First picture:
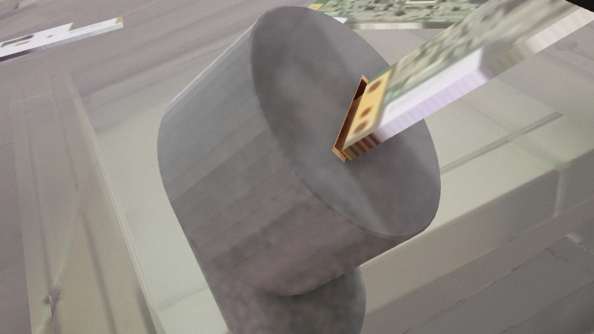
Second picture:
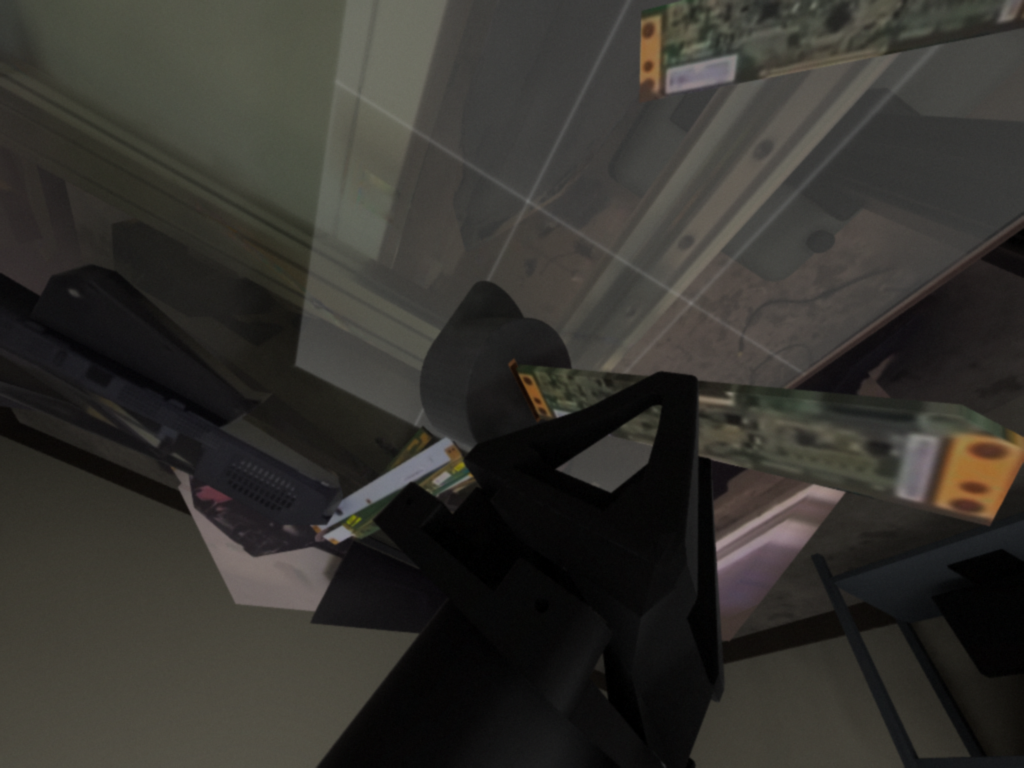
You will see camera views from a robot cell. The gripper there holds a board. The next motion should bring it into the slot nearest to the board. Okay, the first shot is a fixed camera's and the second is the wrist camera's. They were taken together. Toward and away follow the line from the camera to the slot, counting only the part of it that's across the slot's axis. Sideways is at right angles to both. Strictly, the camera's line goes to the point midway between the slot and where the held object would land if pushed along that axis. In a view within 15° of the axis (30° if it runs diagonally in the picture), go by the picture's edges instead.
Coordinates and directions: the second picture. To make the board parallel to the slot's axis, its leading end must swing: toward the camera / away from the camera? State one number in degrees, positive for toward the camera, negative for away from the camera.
-2
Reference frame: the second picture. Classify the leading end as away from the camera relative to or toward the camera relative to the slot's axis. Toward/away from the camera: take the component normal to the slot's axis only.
Away
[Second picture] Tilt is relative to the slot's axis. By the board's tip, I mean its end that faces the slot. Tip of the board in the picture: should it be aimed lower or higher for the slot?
higher
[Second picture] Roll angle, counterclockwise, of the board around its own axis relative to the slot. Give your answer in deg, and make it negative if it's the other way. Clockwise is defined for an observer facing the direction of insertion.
1
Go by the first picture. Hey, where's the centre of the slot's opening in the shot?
[354, 115]
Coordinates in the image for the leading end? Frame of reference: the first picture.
[359, 118]
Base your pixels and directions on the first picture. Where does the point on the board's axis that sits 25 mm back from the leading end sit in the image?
[427, 76]
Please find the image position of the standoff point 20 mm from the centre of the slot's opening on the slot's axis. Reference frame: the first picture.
[404, 79]
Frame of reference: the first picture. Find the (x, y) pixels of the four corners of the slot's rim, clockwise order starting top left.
[361, 78], [371, 88], [345, 157], [334, 146]
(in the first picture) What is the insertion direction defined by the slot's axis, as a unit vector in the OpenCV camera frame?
[-0.65, 0.46, 0.60]
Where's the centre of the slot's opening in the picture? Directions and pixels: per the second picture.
[526, 392]
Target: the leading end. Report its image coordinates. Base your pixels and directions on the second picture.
[530, 392]
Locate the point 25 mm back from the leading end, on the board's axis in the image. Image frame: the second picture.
[567, 399]
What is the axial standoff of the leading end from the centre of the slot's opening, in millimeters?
1.3
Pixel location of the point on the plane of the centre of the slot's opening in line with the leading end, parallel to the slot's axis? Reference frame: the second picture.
[528, 392]
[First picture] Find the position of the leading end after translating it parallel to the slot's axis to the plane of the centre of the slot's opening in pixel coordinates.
[356, 120]
